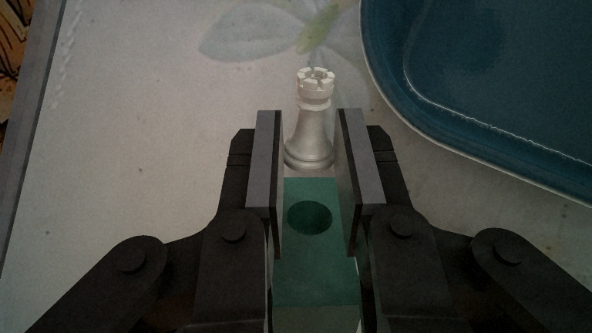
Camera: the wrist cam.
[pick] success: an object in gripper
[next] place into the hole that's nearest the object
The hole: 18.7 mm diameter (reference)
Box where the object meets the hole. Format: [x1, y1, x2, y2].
[150, 0, 430, 280]
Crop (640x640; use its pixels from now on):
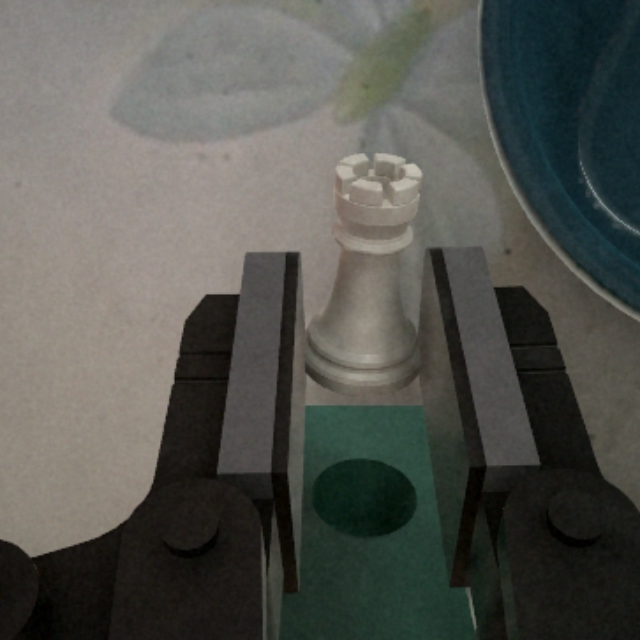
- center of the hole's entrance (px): (364, 495)
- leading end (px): (359, 361)
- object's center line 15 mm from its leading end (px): (368, 270)
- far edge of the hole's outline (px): (367, 459)
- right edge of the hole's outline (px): (417, 501)
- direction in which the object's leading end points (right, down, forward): [-0.06, 0.78, 0.63]
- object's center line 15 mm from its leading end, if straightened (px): (367, 269)
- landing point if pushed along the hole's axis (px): (346, 526)
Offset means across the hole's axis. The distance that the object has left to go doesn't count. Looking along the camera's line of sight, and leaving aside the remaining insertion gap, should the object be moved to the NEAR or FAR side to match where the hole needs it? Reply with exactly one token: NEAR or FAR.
FAR
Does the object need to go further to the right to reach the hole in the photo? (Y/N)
Y
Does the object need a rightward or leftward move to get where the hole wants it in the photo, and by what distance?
Rightward, 2.6 mm
